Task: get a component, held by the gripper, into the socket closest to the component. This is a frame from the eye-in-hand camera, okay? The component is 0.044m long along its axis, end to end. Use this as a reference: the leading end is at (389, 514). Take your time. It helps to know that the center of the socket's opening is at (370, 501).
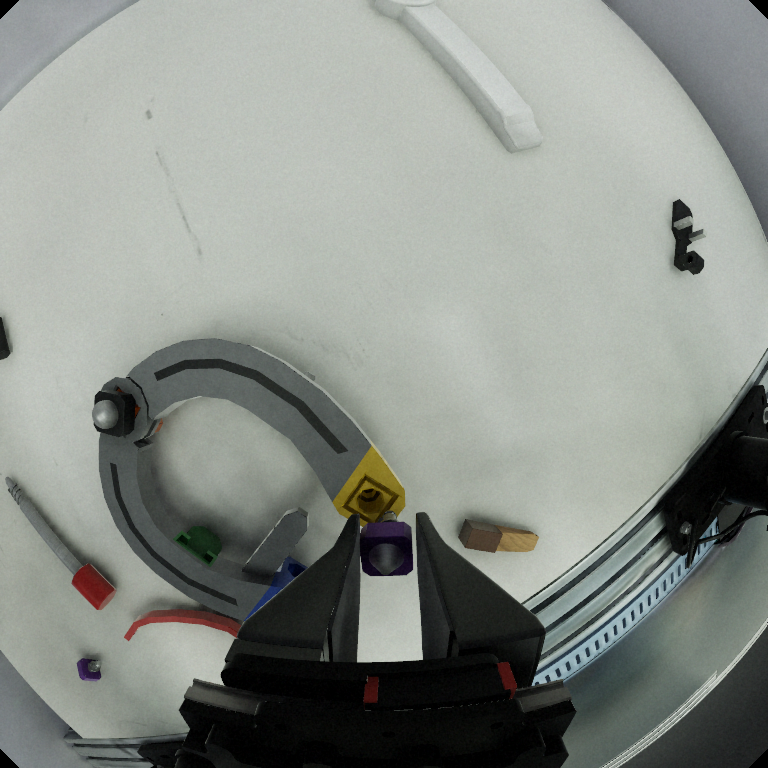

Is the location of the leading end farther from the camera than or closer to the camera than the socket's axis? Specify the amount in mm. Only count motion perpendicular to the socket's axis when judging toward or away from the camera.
Farther, 8.0 mm
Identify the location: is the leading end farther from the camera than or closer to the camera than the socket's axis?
Farther
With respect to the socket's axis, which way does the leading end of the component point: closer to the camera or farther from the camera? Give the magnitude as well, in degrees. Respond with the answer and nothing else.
Closer, 7.4 deg
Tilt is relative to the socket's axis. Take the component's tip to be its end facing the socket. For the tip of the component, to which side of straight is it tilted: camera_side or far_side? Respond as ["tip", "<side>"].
["tip", "camera_side"]
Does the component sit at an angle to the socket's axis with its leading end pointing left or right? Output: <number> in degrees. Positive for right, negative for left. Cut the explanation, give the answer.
9.6
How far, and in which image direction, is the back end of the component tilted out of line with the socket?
9.6° to the left
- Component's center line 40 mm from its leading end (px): (385, 566)
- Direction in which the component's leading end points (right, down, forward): [0.05, -0.19, 0.98]
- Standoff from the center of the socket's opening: 2.2 mm
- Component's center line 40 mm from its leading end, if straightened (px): (400, 553)
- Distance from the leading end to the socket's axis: 11.2 mm
